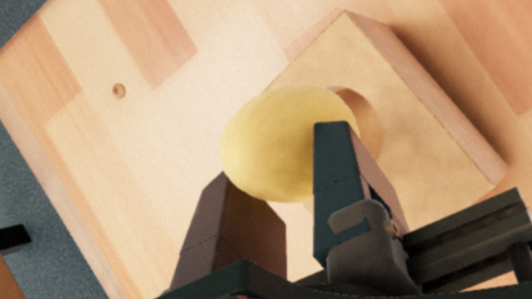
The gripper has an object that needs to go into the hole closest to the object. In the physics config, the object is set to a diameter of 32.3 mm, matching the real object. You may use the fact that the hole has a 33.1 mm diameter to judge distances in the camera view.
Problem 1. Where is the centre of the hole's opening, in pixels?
(333, 136)
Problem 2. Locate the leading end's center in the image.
(304, 141)
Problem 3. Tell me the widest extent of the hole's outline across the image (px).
102 px
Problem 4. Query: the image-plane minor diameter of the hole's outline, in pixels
95 px
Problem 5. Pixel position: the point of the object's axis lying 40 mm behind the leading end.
(244, 152)
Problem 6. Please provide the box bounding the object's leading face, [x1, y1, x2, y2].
[251, 83, 360, 198]
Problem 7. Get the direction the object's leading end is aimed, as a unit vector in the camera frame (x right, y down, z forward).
[0.32, -0.09, 0.94]
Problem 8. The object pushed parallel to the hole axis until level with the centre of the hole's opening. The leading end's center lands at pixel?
(341, 135)
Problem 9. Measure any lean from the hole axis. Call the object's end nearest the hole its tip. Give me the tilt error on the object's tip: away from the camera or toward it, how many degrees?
Away from the camera, 3°
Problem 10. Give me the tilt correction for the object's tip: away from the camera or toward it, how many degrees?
Toward the camera, 3°
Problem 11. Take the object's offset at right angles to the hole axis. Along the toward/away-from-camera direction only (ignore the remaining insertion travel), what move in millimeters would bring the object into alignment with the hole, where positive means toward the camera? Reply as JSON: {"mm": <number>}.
{"mm": -3.0}
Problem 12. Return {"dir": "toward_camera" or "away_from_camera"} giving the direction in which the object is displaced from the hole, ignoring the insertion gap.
{"dir": "toward_camera"}
